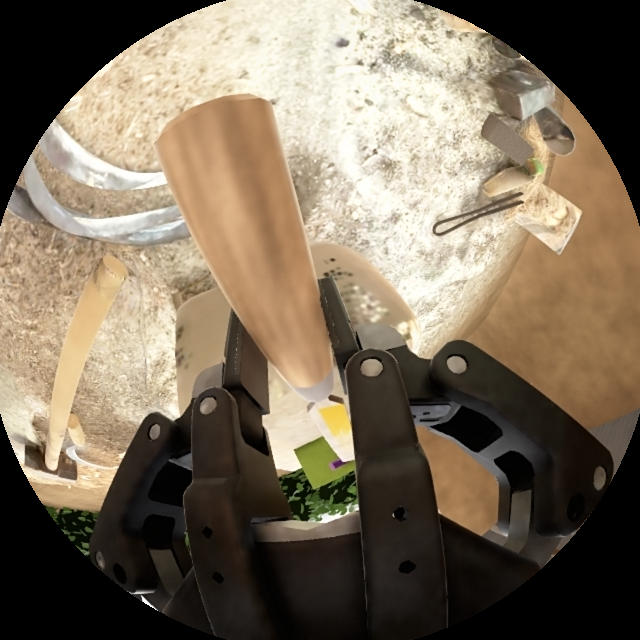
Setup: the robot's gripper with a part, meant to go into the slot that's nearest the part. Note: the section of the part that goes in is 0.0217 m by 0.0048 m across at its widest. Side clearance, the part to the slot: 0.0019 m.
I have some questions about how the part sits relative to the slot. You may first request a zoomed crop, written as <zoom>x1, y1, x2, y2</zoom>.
<zoom>310, 410, 410, 510</zoom>
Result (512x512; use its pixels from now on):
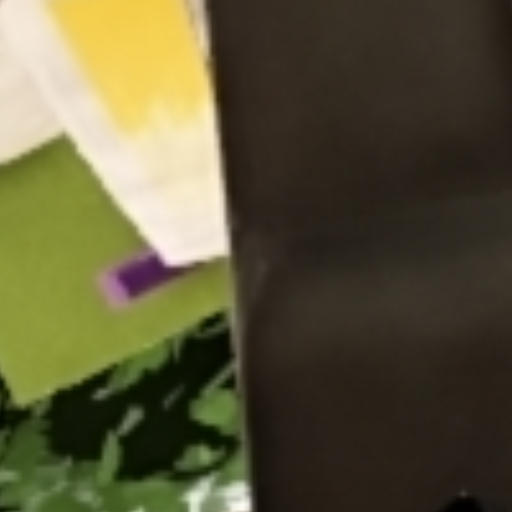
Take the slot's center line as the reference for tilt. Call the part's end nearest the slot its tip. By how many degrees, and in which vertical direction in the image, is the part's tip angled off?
10° down
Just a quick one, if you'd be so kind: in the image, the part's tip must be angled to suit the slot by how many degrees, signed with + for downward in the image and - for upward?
-10°
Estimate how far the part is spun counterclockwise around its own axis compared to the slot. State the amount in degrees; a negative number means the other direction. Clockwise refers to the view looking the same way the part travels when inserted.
-16
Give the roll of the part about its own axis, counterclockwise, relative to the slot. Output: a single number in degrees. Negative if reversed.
-16
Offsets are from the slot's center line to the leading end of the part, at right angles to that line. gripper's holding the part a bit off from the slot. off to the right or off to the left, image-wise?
to the right
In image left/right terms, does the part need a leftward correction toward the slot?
Yes
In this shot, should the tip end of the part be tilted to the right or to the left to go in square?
It should be tilted to the left.
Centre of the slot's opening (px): [159, 265]
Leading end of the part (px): [211, 248]
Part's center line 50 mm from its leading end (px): [189, 204]
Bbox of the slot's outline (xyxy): [103, 225, 214, 304]
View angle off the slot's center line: 4 deg
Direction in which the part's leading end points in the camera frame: [0.21, 0.70, 0.68]
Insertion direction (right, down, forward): [0.16, 0.57, 0.80]
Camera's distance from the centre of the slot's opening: 29.8 cm
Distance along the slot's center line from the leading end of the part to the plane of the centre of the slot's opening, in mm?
Hard to tell from nearly end-on: about 0 to 19 mm. A side view would settle it.
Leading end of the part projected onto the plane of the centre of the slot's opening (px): [211, 248]
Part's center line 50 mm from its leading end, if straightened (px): [203, 245]
